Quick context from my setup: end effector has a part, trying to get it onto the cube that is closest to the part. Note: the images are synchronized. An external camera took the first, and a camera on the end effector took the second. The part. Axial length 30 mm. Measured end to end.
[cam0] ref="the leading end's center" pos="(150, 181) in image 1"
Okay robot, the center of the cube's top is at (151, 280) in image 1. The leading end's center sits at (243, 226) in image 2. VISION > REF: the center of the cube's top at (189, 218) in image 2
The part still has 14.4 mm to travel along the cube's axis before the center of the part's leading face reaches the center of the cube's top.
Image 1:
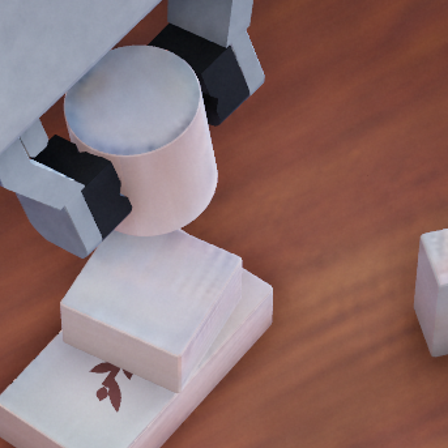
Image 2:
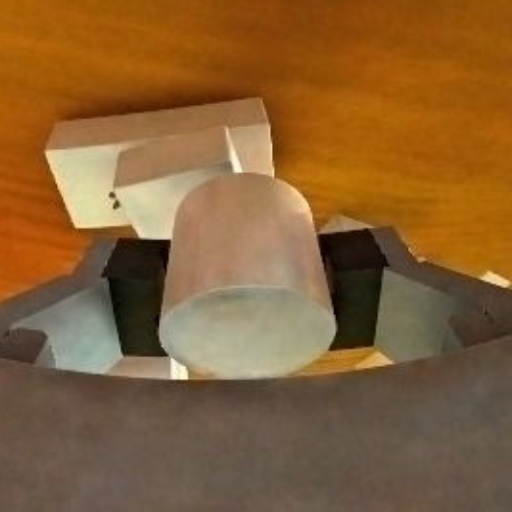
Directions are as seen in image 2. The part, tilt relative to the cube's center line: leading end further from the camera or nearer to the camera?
further

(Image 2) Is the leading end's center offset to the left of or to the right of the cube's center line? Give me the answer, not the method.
right

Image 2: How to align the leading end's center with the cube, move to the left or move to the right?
left

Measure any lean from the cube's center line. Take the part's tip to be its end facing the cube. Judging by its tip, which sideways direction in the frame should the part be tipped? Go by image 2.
Left

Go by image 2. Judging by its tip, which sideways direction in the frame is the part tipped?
Right

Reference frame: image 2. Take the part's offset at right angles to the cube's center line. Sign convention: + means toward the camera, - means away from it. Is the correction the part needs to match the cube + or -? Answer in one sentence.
The correction is -.

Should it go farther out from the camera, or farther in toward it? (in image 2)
Farther out from the camera, 10.4 mm.
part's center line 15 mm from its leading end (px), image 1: (141, 141)
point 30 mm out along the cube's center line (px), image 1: (149, 198)
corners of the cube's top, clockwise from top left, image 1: (124, 204), (244, 257), (179, 358), (57, 303)
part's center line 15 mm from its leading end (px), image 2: (245, 277)
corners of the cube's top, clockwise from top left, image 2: (109, 188), (231, 158), (261, 240), (155, 265)
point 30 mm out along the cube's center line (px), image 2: (194, 318)
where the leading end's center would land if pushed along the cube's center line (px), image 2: (236, 183)
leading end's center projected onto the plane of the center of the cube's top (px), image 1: (151, 220)

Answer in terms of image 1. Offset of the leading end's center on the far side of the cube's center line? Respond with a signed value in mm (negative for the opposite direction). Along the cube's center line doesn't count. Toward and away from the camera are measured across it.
15.8
